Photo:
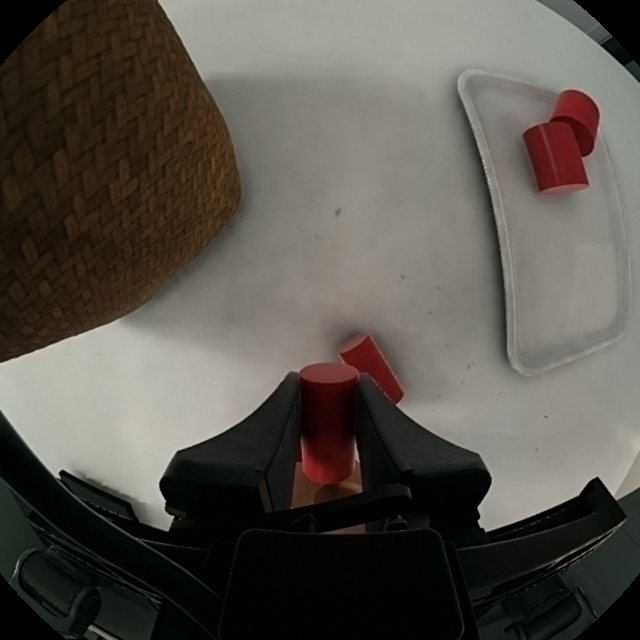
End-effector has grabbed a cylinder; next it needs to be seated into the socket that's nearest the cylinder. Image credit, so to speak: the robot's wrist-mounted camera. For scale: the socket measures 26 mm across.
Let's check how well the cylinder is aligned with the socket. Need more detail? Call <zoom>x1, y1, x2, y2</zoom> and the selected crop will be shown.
<zoom>200, 300, 460, 560</zoom>
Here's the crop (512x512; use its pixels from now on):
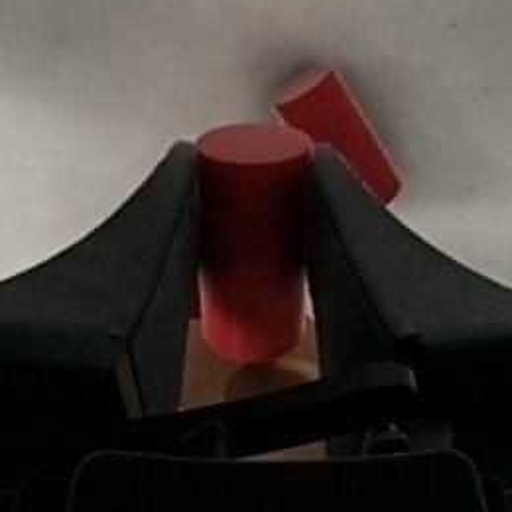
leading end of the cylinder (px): (253, 329)
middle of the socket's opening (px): (279, 392)
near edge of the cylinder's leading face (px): (251, 363)
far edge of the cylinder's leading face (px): (255, 300)
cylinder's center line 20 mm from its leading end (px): (253, 261)
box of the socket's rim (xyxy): [224, 357, 334, 432]
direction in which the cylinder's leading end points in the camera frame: [0.01, 0.98, 0.18]
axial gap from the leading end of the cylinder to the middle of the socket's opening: 12.4 mm
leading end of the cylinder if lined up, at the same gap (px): (281, 355)
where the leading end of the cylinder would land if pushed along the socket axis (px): (252, 365)
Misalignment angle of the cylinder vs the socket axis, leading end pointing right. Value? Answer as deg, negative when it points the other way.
+0.4
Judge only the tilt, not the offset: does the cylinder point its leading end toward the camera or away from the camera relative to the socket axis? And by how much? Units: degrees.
0.7 degrees away
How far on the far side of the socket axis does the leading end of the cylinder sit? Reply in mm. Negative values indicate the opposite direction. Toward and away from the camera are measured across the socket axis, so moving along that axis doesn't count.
+9.5
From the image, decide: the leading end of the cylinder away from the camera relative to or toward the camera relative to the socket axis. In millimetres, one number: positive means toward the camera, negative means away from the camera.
-9.5
